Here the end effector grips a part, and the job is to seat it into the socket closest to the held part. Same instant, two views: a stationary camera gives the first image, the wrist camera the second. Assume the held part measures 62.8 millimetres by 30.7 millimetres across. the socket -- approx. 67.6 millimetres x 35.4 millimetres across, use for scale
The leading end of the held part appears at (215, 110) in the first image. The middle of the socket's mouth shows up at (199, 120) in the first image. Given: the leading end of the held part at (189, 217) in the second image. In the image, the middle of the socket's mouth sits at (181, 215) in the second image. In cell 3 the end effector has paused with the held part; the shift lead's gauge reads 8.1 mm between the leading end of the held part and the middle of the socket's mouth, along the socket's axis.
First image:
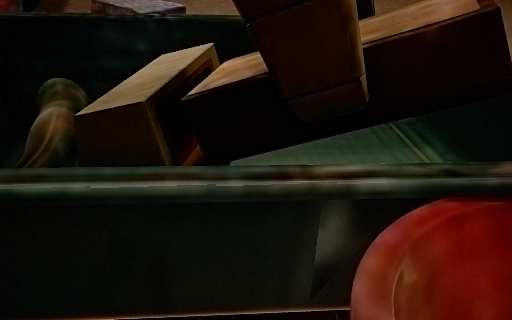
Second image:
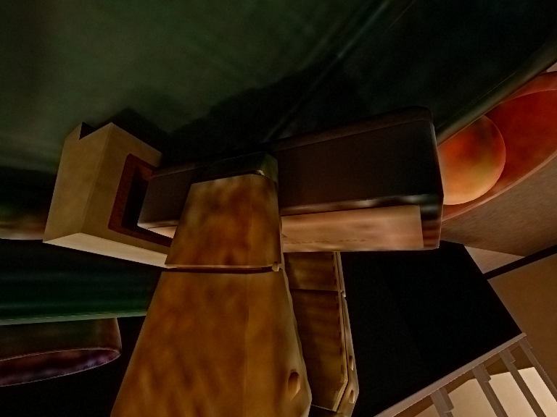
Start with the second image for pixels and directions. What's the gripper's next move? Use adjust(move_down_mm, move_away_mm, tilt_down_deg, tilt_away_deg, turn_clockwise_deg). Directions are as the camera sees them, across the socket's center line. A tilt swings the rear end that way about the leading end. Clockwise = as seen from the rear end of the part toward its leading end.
adjust(-2.0, 2.9, -5, 0, 0)
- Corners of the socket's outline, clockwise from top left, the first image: (161, 109), (209, 64), (229, 130), (188, 187)
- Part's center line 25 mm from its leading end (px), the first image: (265, 96)
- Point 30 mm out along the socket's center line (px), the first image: (261, 108)
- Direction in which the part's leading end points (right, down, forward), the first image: [-0.91, 0.22, 0.36]
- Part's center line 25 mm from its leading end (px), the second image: (223, 213)
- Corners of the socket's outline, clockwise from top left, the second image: (136, 162), (222, 207), (217, 256), (120, 226)
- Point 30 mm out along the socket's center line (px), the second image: (221, 205)
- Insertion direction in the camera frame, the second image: [-0.87, 0.18, 0.46]
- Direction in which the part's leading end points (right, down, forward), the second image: [-0.89, 0.09, 0.45]
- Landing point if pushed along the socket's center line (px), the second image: (178, 219)
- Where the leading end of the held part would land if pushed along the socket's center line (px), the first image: (198, 113)
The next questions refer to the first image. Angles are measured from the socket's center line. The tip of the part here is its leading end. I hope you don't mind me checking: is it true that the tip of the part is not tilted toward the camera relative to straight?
Yes
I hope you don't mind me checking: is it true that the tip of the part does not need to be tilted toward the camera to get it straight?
No
